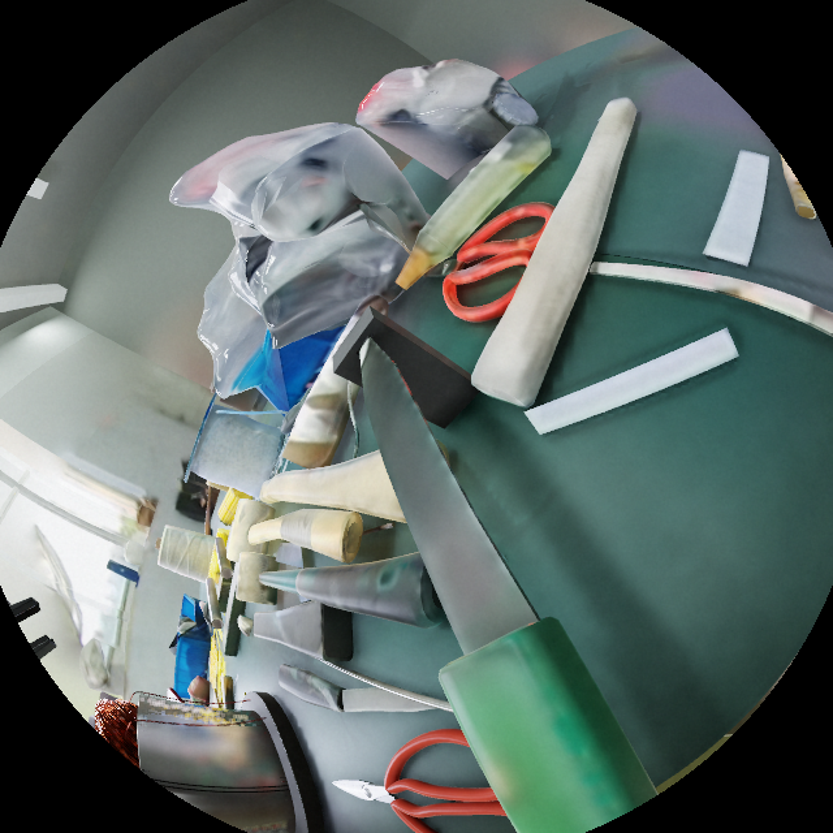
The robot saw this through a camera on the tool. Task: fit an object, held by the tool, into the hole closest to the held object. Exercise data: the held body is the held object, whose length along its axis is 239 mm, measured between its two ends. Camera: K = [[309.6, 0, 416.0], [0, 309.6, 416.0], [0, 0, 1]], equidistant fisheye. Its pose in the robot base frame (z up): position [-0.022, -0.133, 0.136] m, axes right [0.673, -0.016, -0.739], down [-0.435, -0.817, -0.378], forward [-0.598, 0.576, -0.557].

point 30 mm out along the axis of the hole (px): (374, 378)
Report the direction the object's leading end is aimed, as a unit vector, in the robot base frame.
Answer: [-0.41, 0.91, 0.06]
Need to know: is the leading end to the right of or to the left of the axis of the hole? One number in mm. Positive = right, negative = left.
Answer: 0.0
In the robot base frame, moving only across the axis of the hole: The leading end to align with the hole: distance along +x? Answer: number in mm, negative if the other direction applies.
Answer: 0.0
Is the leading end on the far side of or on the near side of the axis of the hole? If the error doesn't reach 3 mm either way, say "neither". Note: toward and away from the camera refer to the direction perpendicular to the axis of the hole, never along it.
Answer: neither
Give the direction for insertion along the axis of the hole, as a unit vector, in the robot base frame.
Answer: [-0.35, 0.94, 0.00]
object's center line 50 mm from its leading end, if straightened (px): (384, 411)
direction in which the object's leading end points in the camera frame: [-0.33, -0.59, 0.74]
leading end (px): (365, 344)
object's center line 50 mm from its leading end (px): (396, 407)
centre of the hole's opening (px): (365, 344)
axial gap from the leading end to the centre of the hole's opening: 0.1 mm
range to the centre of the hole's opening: 14.1 cm
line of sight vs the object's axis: 26.3°
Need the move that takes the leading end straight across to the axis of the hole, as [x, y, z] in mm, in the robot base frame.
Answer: [0.0, 0.0, 0.0]
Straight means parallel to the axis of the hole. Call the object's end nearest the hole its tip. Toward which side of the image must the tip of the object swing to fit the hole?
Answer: Right
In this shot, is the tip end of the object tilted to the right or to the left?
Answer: It's tilted to the left.
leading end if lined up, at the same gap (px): (365, 344)
